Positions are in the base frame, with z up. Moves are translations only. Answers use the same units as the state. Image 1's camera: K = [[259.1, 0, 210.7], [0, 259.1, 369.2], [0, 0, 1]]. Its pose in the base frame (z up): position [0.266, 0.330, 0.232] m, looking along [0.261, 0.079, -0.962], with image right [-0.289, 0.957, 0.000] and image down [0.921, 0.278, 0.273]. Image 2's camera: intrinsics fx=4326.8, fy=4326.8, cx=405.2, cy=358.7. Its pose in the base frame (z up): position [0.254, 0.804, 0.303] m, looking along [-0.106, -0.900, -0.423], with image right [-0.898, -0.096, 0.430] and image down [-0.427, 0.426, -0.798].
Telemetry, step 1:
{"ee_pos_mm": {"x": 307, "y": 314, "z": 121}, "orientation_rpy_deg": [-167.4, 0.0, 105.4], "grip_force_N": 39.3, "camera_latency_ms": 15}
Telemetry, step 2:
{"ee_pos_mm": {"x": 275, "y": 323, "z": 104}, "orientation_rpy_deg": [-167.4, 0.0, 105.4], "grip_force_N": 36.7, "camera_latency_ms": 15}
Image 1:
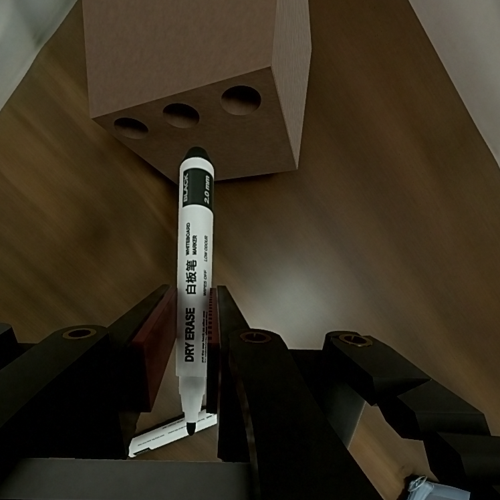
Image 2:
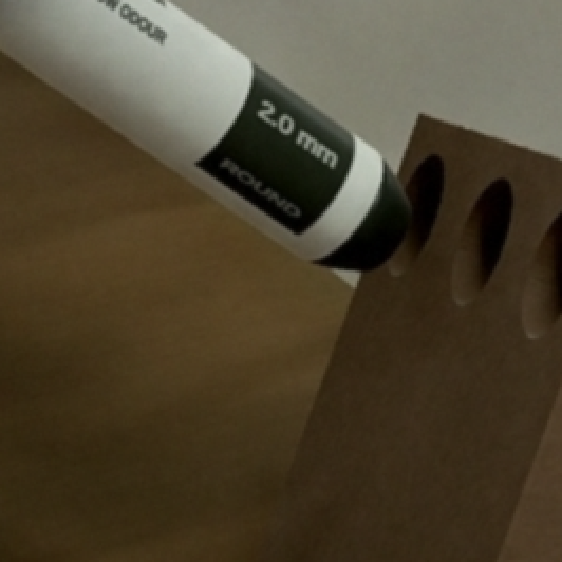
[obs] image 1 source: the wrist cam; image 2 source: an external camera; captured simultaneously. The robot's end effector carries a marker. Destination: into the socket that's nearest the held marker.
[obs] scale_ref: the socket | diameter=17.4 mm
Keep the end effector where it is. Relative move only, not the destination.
{"x": 0, "y": 0, "z": 0}
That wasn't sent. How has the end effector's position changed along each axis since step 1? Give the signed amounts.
{"x": -32, "y": 9, "z": -17}
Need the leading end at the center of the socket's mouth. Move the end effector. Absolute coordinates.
{"x": 263, "y": 312, "z": 104}
